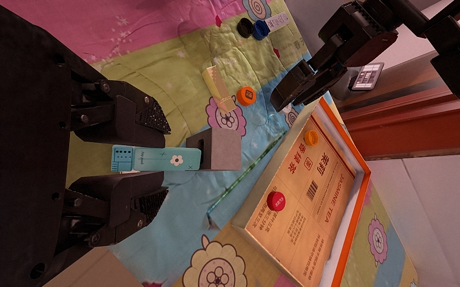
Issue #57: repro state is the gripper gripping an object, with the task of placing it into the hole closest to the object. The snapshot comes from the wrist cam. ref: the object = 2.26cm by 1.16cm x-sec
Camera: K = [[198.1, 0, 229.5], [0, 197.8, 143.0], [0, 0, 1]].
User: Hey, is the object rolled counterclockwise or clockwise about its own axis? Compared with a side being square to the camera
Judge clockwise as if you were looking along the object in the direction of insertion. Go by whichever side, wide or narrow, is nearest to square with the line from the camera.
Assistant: Clockwise

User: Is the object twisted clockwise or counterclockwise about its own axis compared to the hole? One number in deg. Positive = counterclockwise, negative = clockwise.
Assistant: -19

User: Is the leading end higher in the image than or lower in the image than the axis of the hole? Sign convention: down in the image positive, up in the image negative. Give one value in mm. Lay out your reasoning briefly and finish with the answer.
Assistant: Leading end at (199, 159), hole at (200, 151)
Gap along the axis ≈ 1.7 mm
Pushed straight in, it lands at (200, 159)
Its miss has a component of 7.5 px down in the image
Scale that way ≈ 0.91 px/mm
Offset = 7.5 / 0.91 = 8.2 mm
So: 8.2

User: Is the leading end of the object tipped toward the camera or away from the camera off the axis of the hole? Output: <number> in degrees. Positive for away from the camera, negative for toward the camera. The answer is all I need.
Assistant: -2

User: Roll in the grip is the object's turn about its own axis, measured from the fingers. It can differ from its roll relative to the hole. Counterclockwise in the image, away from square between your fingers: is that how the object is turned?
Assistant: No

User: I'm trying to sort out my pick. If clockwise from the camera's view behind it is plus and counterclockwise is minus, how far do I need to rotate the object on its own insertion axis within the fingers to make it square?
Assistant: -15°

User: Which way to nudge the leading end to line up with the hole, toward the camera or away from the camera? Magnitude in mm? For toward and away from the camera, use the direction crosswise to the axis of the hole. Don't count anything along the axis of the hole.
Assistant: Can't tell exactly from this view: probably between 7.0 mm toward and 4.0 mm away. I'd look again from closer, or from another side.
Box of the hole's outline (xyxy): [196, 138, 203, 164]
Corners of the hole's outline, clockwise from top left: (197, 140), (203, 138), (203, 163), (196, 164)
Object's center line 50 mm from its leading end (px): (150, 158)
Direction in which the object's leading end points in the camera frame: [0.86, 0.05, 0.51]
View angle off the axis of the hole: 66°
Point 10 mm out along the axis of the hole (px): (191, 151)
